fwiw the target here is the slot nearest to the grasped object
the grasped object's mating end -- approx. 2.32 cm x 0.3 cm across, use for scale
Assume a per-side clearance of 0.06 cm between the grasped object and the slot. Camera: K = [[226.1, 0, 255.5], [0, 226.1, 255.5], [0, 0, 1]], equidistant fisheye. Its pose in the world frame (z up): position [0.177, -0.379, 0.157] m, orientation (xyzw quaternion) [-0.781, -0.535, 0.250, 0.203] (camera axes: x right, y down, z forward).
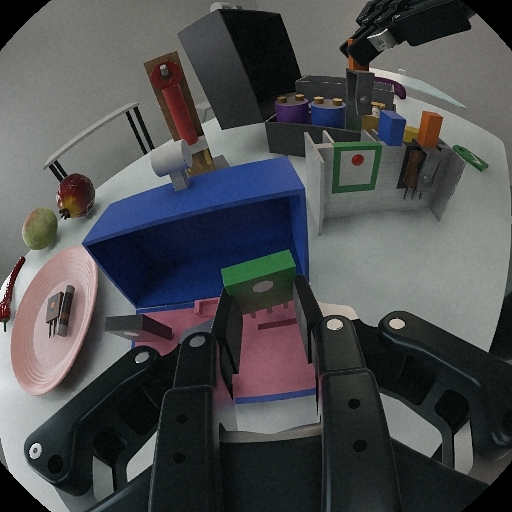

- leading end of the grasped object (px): [270, 313]
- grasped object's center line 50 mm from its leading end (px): [258, 272]
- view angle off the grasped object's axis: 21 degrees
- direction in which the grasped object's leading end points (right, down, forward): [0.15, 0.56, 0.81]
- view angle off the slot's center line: 19 degrees
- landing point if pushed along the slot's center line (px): [271, 317]
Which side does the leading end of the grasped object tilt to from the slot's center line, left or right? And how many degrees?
left, 1 degree
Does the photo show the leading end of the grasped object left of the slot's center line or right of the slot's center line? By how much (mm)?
left, 2.1 mm
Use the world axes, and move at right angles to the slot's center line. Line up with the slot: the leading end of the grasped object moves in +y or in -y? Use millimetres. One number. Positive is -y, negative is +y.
-1.7
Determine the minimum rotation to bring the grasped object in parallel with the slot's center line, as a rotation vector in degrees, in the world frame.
[1, -2, 0]
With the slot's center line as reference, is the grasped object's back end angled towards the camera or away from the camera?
towards
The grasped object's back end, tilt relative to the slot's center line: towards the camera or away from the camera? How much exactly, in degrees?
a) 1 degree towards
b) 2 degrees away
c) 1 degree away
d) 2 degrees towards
d
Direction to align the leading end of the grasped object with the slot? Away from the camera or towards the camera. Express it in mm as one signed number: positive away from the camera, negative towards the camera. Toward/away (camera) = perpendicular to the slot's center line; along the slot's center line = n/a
-5.9
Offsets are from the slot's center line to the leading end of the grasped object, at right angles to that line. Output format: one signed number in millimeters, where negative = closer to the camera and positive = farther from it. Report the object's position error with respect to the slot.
5.9
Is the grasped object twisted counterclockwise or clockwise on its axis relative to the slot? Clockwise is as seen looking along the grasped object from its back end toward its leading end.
counterclockwise
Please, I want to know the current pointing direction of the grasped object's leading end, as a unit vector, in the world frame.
[-0.03, -0.01, -1.00]
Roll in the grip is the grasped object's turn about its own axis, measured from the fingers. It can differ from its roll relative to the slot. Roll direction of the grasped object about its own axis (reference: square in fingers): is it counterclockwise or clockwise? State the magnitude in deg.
counterclockwise, 9 degrees
